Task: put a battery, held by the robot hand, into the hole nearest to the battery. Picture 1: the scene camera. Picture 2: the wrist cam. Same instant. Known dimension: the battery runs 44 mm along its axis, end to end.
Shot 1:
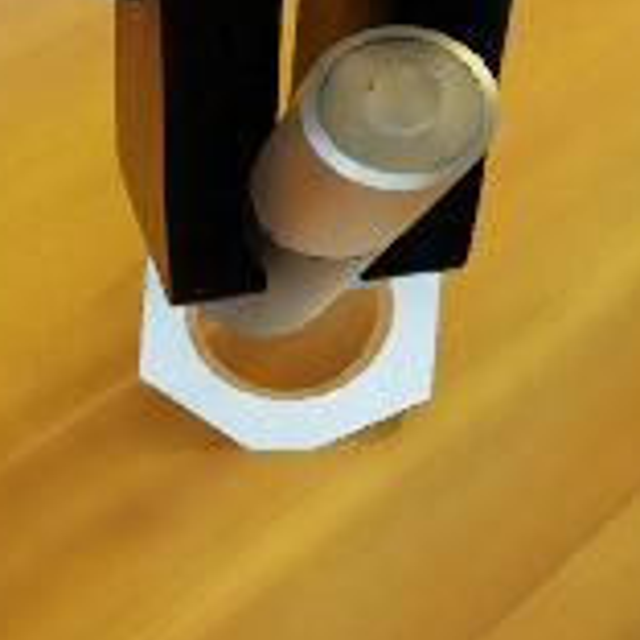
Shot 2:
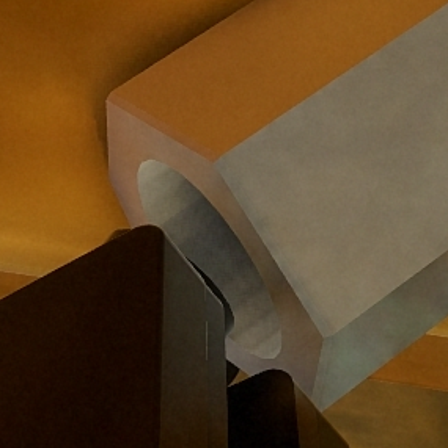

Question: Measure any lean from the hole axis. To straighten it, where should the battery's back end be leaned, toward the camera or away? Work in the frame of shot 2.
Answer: It should be leaned away from the camera.
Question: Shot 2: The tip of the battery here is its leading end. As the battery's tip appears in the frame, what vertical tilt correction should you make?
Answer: Tip tilted down
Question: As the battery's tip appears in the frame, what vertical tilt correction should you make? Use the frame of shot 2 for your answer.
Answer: Tip tilted down
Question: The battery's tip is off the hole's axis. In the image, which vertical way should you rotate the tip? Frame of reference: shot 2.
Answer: Down
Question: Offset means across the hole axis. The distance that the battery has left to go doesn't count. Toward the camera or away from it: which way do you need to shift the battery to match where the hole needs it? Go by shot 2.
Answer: Away
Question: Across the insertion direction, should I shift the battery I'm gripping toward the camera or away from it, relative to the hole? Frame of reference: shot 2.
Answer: I should shift it away from the camera.
